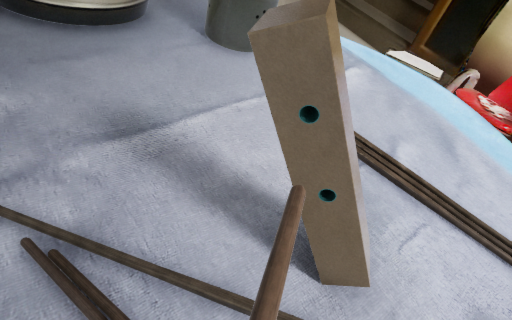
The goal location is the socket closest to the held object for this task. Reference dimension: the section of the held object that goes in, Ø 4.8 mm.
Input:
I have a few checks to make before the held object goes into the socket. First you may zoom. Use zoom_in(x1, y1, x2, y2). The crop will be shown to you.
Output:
zoom_in(180, 100, 380, 300)
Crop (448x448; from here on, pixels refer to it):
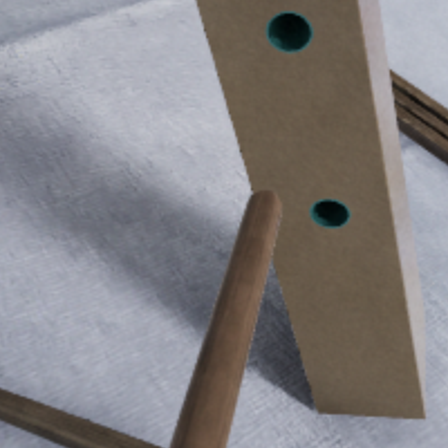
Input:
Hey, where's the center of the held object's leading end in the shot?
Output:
(266, 199)
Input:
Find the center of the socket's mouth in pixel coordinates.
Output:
(289, 32)
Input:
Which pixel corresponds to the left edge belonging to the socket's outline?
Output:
(268, 27)
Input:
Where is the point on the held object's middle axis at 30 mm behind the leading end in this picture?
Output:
(213, 392)
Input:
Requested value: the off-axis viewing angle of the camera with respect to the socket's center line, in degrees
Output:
30°
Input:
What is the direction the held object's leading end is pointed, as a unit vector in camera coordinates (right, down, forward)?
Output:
[0.28, -0.55, 0.79]
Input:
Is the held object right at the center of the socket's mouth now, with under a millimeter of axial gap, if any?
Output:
no
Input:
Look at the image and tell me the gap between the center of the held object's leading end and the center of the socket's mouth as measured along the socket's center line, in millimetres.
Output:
37.4 mm
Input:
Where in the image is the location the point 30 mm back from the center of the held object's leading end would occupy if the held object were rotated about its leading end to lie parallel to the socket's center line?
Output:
(220, 405)
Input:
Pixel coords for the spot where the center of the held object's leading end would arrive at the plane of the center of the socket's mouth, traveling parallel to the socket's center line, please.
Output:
(300, 50)
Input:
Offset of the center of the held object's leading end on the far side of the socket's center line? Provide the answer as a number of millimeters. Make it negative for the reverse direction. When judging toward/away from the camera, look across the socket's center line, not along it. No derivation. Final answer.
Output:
2.9
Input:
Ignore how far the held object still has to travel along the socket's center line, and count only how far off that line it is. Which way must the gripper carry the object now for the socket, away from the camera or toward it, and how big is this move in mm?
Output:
Toward the camera, 2.9 mm.
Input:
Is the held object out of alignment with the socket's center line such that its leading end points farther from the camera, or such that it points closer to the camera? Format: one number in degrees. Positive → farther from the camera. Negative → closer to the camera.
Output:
3
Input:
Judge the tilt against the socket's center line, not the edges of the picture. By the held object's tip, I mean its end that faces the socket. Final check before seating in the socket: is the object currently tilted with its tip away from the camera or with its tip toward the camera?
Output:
It is tilted with its tip 3° away from the camera.
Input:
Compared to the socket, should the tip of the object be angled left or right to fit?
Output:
Left.
